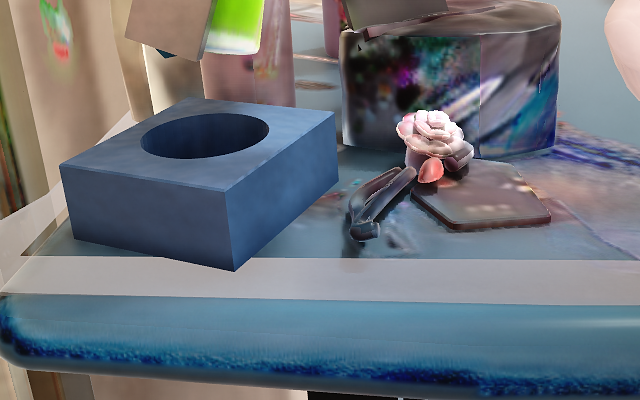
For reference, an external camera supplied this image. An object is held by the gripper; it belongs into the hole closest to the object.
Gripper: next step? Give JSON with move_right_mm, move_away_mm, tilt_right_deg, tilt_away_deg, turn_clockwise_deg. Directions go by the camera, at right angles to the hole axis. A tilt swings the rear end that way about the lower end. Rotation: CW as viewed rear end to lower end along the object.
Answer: {"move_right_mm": -1.0, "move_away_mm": 0.2, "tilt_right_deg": -15, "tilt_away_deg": -5, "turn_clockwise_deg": 0}
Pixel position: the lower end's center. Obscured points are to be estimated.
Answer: [196, 41]
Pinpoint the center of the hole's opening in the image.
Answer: [205, 134]
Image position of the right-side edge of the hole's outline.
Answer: [269, 127]
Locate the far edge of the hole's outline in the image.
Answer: [202, 114]
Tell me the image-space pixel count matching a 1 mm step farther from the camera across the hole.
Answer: 1.0
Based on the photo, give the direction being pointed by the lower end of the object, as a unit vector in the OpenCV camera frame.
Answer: [-0.19, 0.94, 0.30]
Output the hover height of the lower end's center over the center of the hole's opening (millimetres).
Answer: 31.9
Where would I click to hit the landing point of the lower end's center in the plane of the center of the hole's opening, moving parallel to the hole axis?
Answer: [208, 134]
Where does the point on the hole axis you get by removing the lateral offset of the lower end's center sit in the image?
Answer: [193, 41]
